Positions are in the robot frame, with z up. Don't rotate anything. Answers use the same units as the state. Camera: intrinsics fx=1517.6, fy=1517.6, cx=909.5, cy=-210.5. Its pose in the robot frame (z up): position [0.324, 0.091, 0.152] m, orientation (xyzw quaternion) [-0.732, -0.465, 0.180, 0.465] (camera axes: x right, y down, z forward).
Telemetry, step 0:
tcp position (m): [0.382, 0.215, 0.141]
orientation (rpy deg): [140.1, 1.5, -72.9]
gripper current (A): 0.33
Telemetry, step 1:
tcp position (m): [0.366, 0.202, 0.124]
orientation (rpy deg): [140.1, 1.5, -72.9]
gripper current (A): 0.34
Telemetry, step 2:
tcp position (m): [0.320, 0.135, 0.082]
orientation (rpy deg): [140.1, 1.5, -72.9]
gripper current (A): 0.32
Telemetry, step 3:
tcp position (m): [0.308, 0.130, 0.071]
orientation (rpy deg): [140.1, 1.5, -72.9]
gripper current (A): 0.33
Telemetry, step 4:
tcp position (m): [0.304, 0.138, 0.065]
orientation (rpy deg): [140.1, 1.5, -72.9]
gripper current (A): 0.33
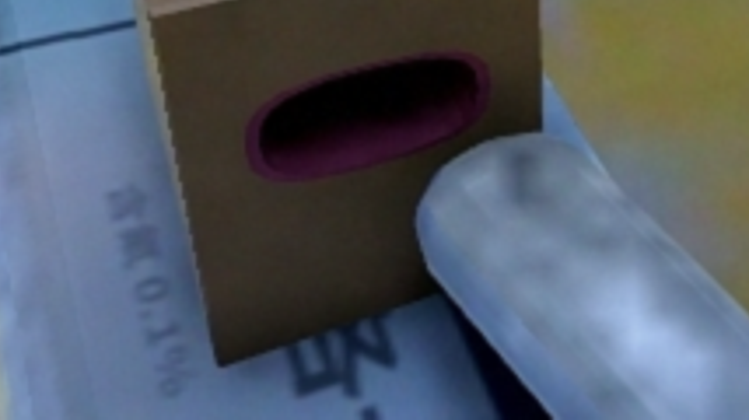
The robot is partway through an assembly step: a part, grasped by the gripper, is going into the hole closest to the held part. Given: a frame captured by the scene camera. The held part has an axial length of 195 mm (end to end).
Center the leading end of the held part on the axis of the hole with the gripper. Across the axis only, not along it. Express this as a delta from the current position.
[0.000, -0.007, 0.005]
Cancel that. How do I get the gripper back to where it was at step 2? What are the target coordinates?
[0.320, 0.135, 0.082]
